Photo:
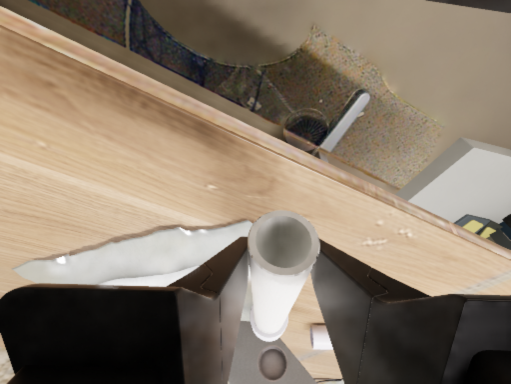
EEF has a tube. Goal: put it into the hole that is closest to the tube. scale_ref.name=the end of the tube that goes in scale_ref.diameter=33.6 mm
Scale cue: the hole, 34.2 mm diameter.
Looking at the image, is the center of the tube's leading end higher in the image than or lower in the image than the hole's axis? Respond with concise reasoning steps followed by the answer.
Leading end at (268, 321), hole at (272, 362)
Gap along the axis ≈ 97.8 mm
Pushed straight in, it lands at (273, 350)
Its miss has a component of 11.9 px up in the image
Scale that way ≈ 0.97 px/mm
Offset = 11.9 / 0.97 = 12.3 mm
Answer: Higher
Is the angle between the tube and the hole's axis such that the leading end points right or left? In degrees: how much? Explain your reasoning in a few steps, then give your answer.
Leading end at (268, 321)
50 mm back along its center line: (270, 311)
If it were straight, that would be at (264, 298)
The difference has a component of 5.2 px right
At about 1.22 px/mm, that's 5.2 / 1.22 = 4.3 mm
Its back end leans asin(4.3 / 50) = 5° that way, so its leading end points left
Answer: 5 degrees left
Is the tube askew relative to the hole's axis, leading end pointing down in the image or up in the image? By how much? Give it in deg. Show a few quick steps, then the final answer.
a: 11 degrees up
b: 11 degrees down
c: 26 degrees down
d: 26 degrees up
Leading end at (268, 321)
50 mm back along its center line: (270, 311)
If it were straight, that would be at (264, 298)
The difference has a component of 12.2 px down in the image
At about 1.25 px/mm, that's 12.2 / 1.25 = 9.8 mm
Its back end leans asin(9.8 / 50) = 11° that way, so its leading end points up in the image
Answer: a
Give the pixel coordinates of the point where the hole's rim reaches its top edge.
(271, 346)
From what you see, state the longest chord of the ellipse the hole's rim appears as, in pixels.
34
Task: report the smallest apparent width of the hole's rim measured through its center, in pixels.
28
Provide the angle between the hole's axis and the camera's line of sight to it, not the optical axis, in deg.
12
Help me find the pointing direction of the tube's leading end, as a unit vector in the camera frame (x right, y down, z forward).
[0.02, 0.60, 0.80]
